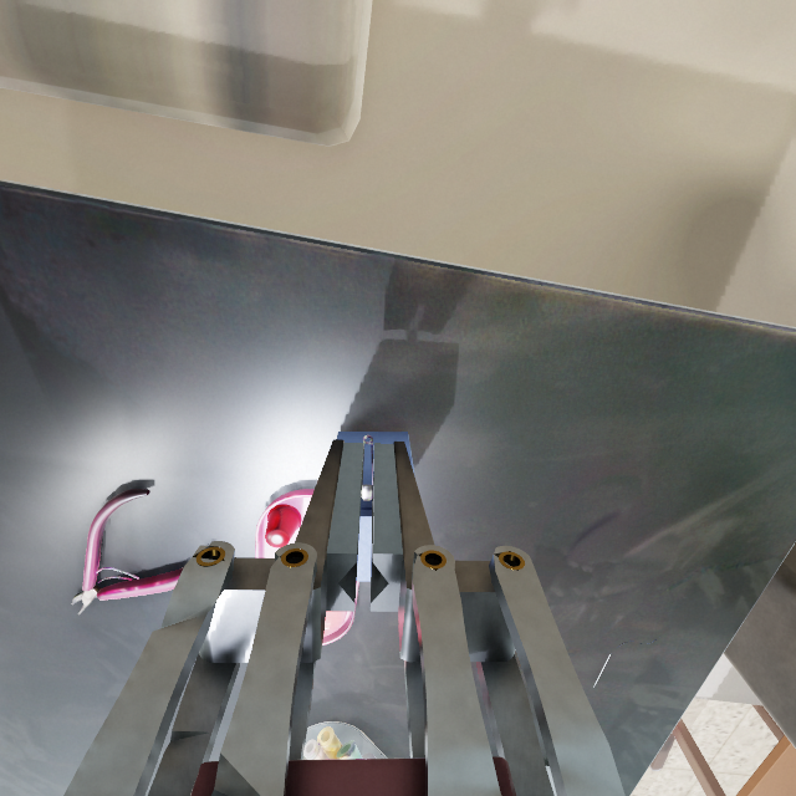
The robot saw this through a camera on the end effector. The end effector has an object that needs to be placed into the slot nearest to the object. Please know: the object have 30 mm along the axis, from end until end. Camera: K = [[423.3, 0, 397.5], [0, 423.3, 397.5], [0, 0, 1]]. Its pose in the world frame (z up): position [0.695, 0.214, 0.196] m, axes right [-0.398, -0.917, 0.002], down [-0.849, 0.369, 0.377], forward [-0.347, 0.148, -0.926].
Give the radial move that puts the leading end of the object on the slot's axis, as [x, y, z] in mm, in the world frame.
[-0.2, -0.3, 1.6]
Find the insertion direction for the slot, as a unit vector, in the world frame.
[-0.90, 0.43, 0.00]
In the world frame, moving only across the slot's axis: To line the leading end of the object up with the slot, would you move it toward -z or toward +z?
+z
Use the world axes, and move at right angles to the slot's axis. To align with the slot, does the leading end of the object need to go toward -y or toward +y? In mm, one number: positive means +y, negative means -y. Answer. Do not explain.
-0.3
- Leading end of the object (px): (367, 501)
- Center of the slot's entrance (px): (367, 508)
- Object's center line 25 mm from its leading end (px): (367, 445)
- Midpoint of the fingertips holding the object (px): (367, 467)
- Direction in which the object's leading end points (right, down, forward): [-0.04, 0.94, 0.35]
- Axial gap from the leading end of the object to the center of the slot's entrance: 2.5 mm
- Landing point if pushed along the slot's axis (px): (366, 506)
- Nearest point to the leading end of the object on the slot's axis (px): (367, 503)
